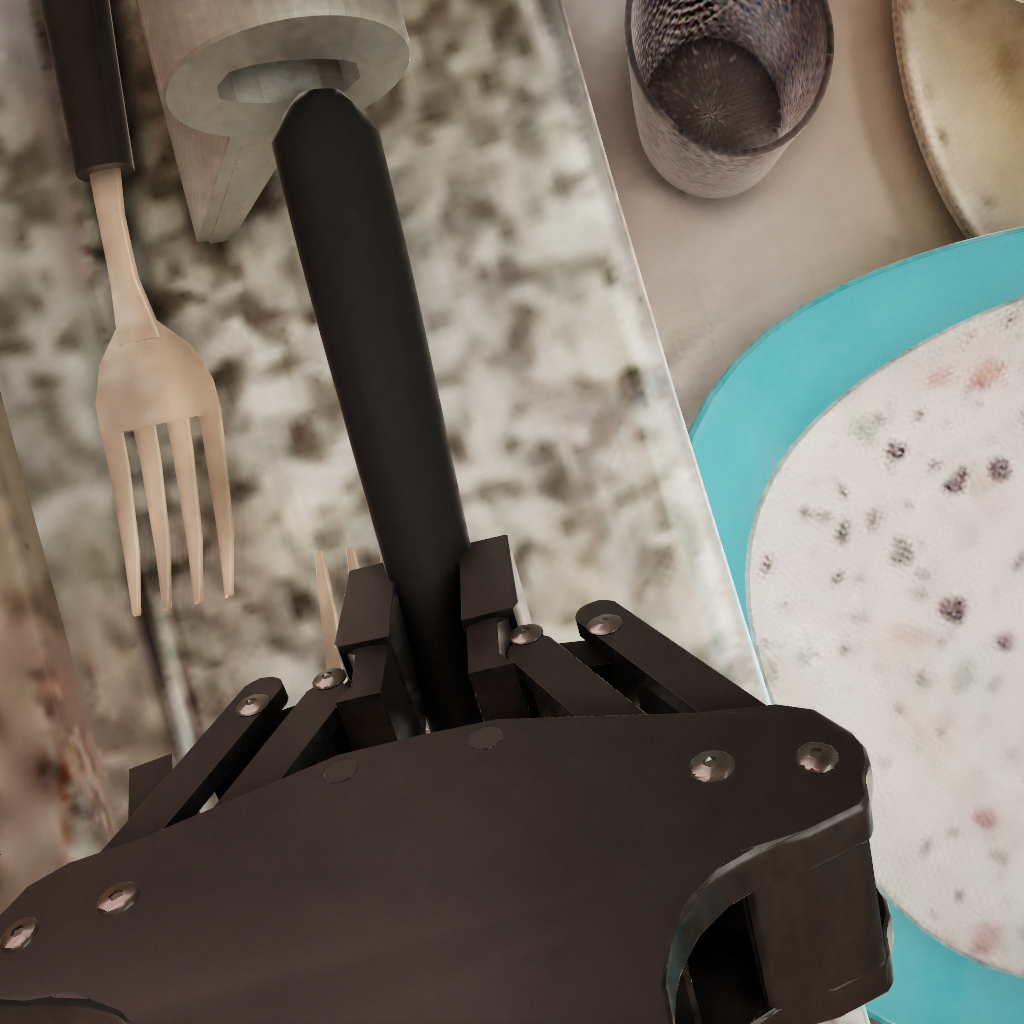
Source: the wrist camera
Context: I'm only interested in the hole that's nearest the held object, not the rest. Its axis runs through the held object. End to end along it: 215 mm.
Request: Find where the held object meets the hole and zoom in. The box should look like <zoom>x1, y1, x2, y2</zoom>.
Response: <zoom>60, 0, 520, 460</zoom>
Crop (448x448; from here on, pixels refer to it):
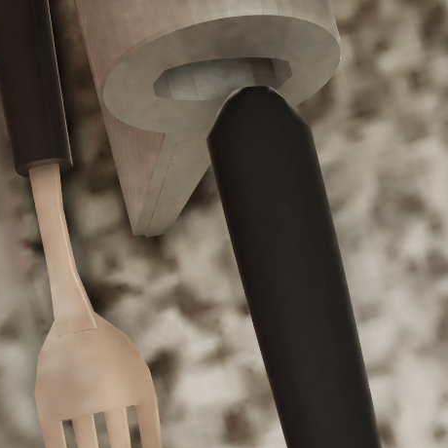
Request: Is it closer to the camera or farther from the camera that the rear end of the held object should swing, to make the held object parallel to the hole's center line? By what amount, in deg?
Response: 1° farther
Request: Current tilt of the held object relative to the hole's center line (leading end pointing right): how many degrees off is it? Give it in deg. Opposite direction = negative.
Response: 1
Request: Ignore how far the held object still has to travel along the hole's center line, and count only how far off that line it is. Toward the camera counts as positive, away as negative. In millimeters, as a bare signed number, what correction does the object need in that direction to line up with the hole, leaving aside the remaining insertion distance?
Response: 4.3
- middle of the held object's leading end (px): (250, 98)
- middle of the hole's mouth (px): (224, 79)
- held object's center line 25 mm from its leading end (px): (288, 253)
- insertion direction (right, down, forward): [-0.26, -0.96, 0.06]
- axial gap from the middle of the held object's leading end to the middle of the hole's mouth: 1.8 mm
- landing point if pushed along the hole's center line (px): (247, 87)
